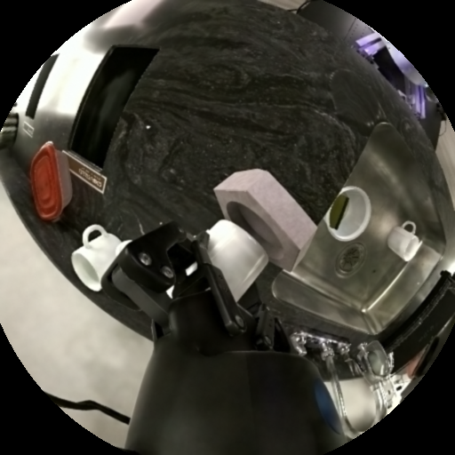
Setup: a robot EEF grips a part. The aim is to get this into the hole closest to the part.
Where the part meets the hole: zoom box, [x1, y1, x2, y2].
[190, 150, 310, 270]
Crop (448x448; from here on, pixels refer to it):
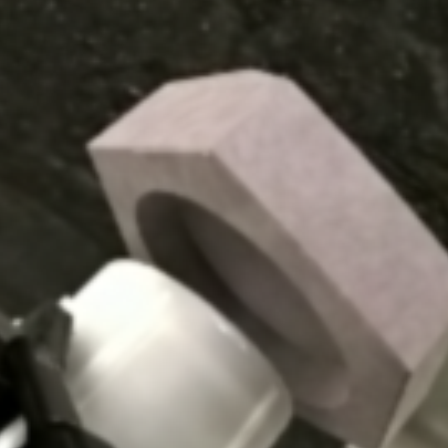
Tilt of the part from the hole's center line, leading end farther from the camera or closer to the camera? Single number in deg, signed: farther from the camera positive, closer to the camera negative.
1
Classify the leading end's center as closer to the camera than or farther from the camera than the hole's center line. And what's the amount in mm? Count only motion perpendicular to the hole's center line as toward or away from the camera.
Unclear from this view: probably between 18.0 mm farther and 29.0 mm farther. I'd look again from closer, or from another side.
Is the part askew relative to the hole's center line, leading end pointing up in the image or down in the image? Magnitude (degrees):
5 deg up
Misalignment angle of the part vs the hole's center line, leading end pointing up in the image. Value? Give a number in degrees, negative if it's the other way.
5
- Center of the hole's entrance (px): [235, 305]
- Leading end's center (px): [200, 340]
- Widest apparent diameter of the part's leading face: 235 px
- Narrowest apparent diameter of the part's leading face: 63 px
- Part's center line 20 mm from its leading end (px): [153, 394]
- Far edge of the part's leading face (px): [181, 359]
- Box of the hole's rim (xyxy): [135, 191, 348, 408]
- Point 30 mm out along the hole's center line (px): [146, 392]
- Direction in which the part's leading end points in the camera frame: [0.66, -0.71, 0.26]
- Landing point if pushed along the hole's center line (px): [214, 327]
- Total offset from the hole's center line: 26.6 mm
